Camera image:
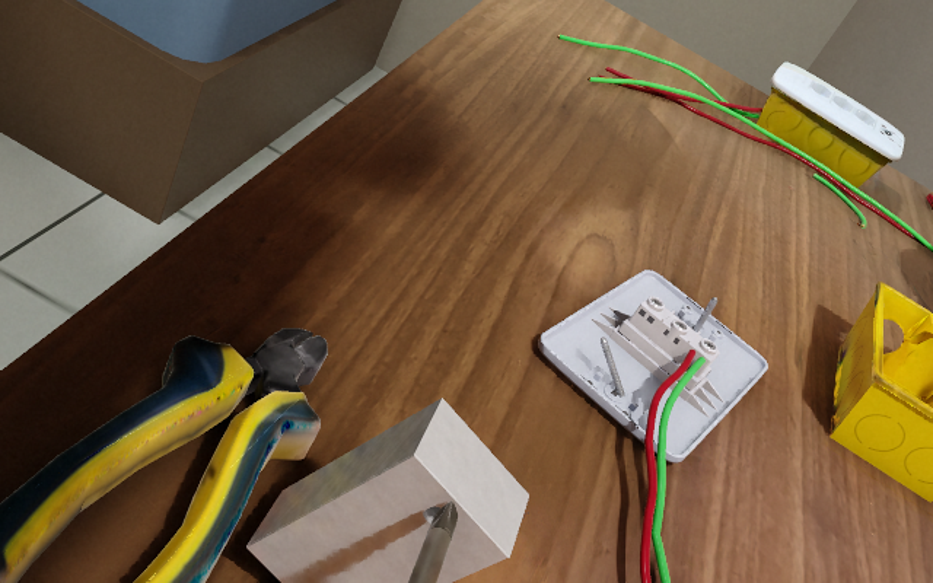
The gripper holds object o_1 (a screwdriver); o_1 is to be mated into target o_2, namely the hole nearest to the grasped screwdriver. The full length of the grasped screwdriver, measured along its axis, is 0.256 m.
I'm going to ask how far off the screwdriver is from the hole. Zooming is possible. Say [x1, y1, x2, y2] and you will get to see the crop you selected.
[360, 423, 520, 583]
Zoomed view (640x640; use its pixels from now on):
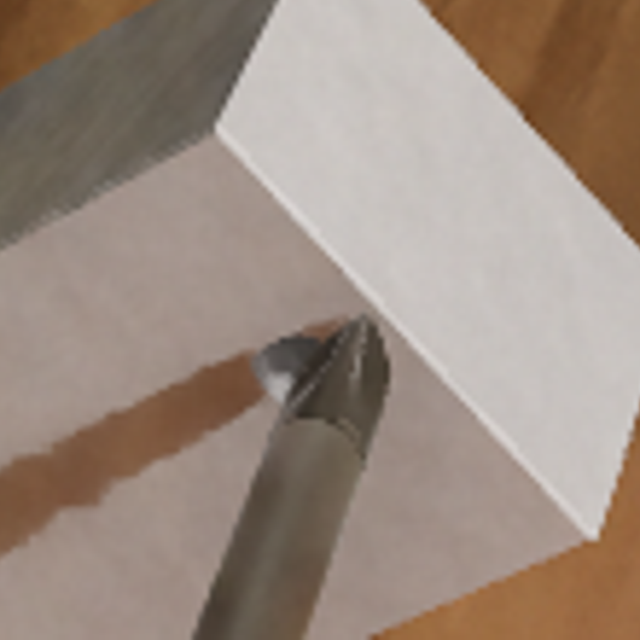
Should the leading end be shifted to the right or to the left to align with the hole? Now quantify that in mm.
Left, 2.2 mm
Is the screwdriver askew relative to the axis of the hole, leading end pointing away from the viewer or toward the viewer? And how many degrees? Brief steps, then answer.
If it were straight, the screwdriver would be seen about 45° from end-on
It's seen about 35° from end-on
Its tail end leans 45 - 35 = 10° toward the viewer, so its leading end points away from the viewer
=> Away, 10 degrees
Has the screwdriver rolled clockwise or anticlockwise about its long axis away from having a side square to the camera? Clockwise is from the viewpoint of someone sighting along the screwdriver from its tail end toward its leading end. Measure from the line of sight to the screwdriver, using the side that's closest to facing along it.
Clockwise
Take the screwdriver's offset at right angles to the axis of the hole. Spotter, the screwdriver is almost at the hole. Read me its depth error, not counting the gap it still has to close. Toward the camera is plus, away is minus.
+7.9 mm
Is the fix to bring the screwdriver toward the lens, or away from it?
Away from the lens, 7.9 mm.
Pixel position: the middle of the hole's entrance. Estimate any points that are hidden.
(303, 375)
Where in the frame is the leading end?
(366, 318)
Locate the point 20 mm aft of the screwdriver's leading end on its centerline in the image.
(294, 511)
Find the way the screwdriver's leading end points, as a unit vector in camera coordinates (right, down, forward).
[0.19, -0.35, 0.92]
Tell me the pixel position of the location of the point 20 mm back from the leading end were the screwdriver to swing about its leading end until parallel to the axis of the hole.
(270, 548)
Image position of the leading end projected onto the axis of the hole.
(299, 387)
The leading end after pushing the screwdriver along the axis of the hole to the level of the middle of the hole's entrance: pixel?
(370, 307)
